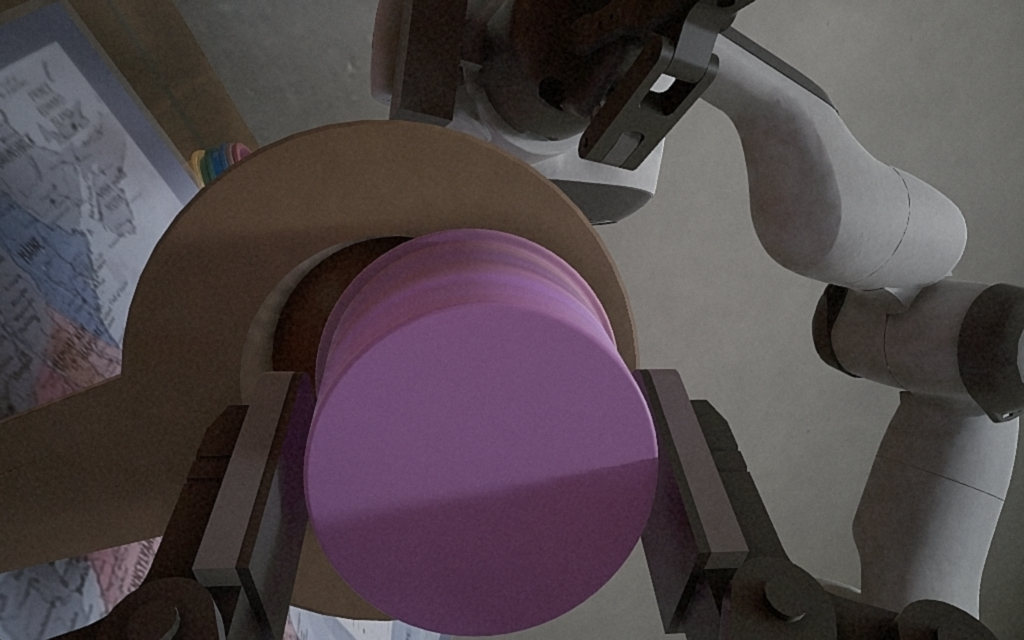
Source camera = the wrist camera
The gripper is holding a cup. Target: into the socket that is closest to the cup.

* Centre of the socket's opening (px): (392, 382)
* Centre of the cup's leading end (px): (470, 379)
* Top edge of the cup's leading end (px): (469, 228)
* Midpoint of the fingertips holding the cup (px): (473, 417)
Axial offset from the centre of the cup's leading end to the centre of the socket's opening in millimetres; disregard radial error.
Unclear from nearly end-on: probably 0 to 17 mm. A look from the side would help.
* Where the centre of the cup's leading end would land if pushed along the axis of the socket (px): (469, 373)
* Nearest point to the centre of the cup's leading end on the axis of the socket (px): (390, 389)
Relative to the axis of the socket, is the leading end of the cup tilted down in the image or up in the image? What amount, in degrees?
Up, 3°
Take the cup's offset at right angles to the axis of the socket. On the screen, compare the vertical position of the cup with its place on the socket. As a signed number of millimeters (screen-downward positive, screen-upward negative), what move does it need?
+1.9 mm
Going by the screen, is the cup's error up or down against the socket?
The error is up on the screen.
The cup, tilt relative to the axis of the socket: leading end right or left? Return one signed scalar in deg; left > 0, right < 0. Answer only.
-1
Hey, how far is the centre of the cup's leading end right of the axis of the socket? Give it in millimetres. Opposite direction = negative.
18.0
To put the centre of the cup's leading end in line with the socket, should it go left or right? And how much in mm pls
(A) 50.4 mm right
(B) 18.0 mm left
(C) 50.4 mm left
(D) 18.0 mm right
B
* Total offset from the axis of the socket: 18.1 mm
